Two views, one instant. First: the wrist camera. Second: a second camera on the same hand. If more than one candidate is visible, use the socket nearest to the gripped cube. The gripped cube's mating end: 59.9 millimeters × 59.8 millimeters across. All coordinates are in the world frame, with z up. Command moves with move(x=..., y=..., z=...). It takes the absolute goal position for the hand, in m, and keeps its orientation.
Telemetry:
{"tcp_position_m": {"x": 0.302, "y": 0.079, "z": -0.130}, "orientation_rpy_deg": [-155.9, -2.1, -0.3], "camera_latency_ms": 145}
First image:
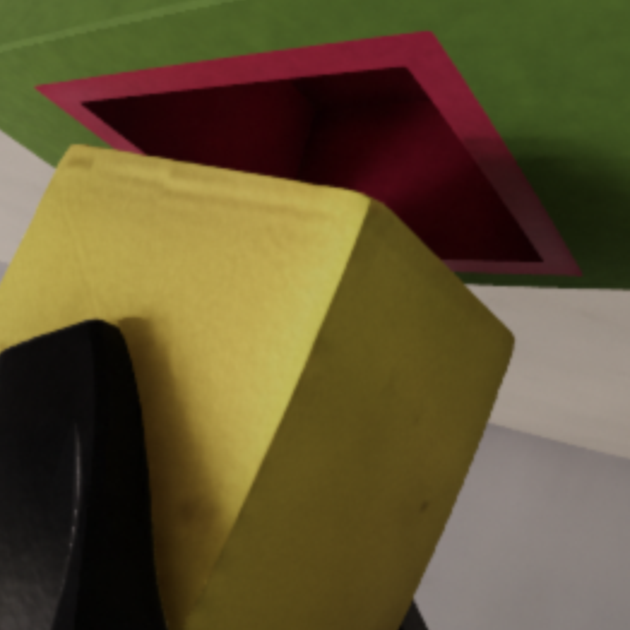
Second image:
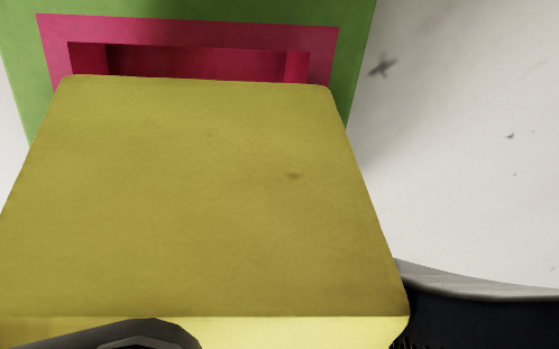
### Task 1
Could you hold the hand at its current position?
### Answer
move(x=0.302, y=0.079, z=-0.130)

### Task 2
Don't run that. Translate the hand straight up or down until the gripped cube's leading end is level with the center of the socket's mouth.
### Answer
move(x=0.302, y=0.079, z=-0.140)

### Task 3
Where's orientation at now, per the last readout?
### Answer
[-155.9, -2.1, -0.3]
